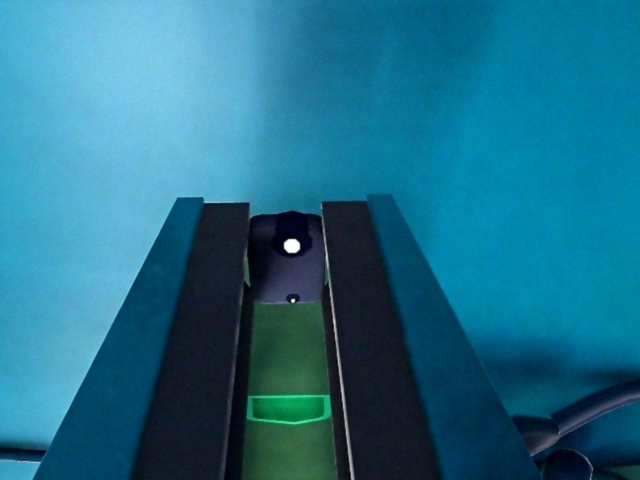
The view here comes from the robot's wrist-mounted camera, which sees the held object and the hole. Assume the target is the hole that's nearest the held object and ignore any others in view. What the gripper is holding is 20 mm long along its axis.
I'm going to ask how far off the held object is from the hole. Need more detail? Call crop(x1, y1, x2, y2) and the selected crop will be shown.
crop(110, 150, 430, 470)
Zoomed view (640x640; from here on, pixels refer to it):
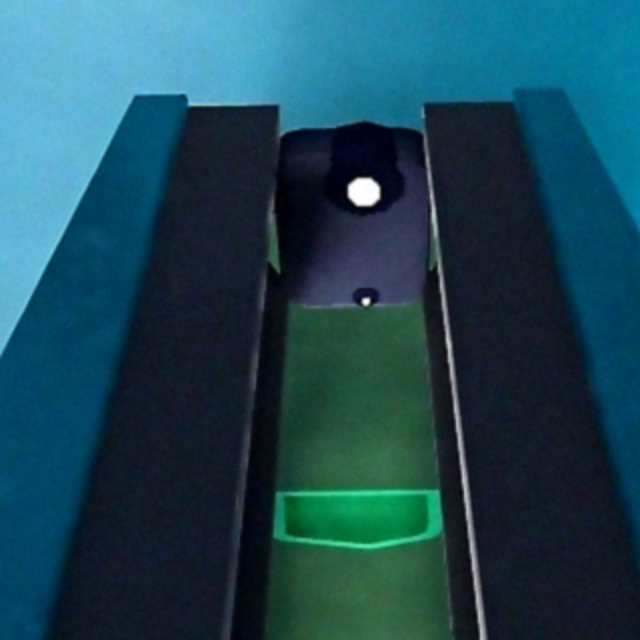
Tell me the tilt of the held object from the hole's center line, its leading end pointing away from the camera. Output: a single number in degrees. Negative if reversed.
10
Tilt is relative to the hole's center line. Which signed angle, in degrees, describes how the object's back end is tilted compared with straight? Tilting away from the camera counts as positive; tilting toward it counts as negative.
-10°
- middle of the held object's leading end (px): (355, 295)
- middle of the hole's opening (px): (355, 519)
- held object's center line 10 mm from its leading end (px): (354, 218)
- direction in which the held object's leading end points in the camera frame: [-0.02, 0.71, 0.70]
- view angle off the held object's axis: 41 degrees
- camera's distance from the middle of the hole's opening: 14.7 cm
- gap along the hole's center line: 29.5 mm
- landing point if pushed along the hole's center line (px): (353, 522)
